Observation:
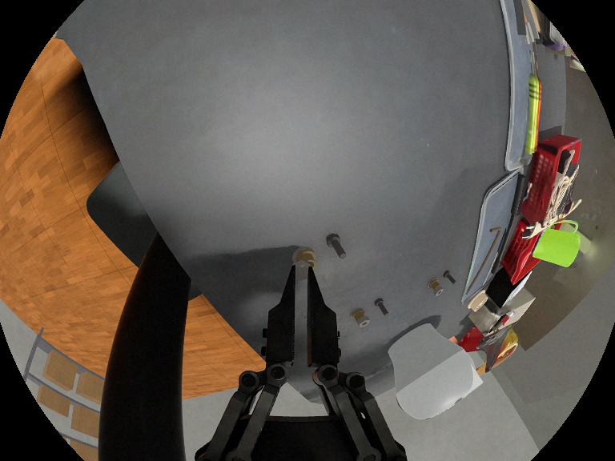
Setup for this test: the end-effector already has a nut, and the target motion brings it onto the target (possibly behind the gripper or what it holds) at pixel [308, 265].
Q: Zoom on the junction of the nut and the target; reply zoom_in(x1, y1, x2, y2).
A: zoom_in(250, 230, 350, 330)
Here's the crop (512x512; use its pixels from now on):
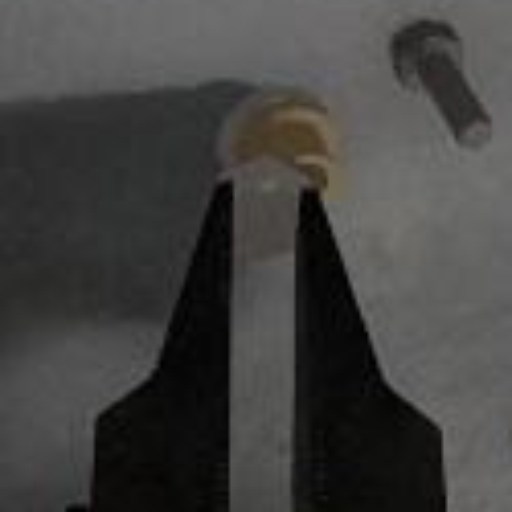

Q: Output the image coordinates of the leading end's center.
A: [263, 196]

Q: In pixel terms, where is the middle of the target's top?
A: [301, 184]

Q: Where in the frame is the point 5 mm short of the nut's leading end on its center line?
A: [264, 222]

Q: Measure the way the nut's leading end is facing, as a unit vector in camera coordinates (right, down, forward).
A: [-0.04, -0.48, 0.88]

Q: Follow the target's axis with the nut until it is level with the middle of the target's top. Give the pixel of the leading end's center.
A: [257, 181]

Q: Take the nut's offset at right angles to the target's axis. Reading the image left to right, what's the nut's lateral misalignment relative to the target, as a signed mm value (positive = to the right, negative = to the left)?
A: -5.1 mm

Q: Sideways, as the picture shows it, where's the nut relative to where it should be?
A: Too far left

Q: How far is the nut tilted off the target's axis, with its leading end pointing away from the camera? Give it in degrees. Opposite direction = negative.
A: 8.1

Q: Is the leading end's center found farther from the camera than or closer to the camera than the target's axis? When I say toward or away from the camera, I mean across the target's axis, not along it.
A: closer

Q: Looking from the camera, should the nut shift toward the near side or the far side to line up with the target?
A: Far side

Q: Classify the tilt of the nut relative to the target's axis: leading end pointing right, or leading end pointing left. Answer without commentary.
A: right
